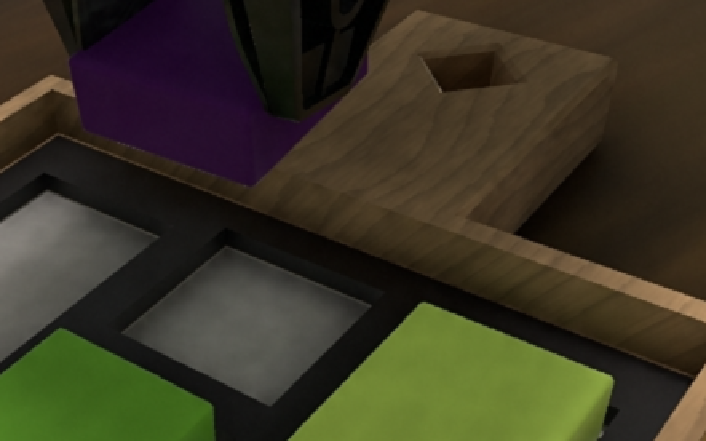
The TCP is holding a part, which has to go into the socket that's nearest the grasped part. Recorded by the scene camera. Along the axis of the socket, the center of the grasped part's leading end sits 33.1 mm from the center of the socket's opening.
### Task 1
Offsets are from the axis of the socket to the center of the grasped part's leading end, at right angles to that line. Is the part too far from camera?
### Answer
Yes

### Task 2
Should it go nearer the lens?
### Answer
Yes

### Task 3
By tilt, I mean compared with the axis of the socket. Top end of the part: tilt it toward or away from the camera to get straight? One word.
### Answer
away

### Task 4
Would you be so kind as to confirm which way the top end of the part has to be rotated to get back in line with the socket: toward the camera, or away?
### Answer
Away

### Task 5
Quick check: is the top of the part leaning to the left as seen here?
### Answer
Yes.

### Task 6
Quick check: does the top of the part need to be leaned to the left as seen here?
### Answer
No.
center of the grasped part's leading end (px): [225, 103]
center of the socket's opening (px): [245, 309]
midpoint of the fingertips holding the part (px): [207, 57]
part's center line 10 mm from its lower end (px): [217, 35]
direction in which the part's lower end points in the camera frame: [0.16, 0.69, 0.71]
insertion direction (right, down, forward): [0.09, 0.74, 0.66]
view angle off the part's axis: 56°
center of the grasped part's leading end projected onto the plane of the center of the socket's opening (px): [232, 300]
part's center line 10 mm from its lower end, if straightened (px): [222, 32]
